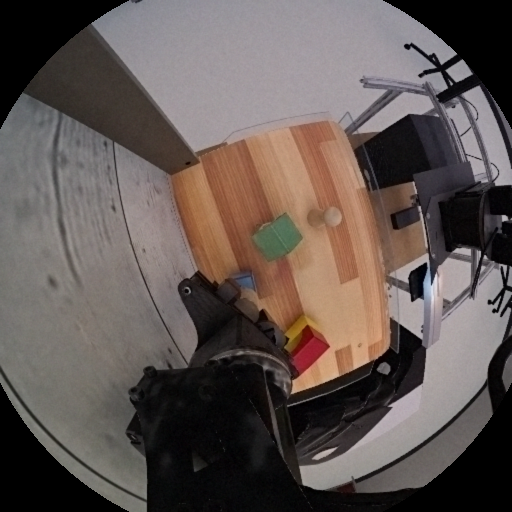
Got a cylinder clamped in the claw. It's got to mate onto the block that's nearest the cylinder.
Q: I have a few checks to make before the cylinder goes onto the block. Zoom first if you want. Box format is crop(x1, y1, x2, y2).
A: crop(190, 250, 290, 350)
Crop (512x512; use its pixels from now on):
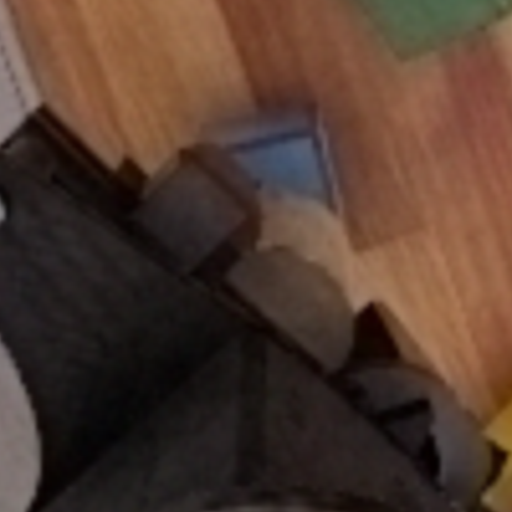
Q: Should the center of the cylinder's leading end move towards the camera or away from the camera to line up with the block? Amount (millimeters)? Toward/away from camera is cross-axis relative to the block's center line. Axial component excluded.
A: Towards, 0.3 mm
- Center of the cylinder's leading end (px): (273, 260)
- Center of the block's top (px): (267, 208)
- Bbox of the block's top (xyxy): [184, 127, 349, 284]
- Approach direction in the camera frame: [-0.03, -0.15, 0.99]
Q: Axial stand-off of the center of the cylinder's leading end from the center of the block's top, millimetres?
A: Unclear from this far: roughly 26 to 49 mm. A closer look would help.
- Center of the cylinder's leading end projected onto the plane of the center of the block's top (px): (277, 210)
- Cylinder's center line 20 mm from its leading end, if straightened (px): (270, 304)
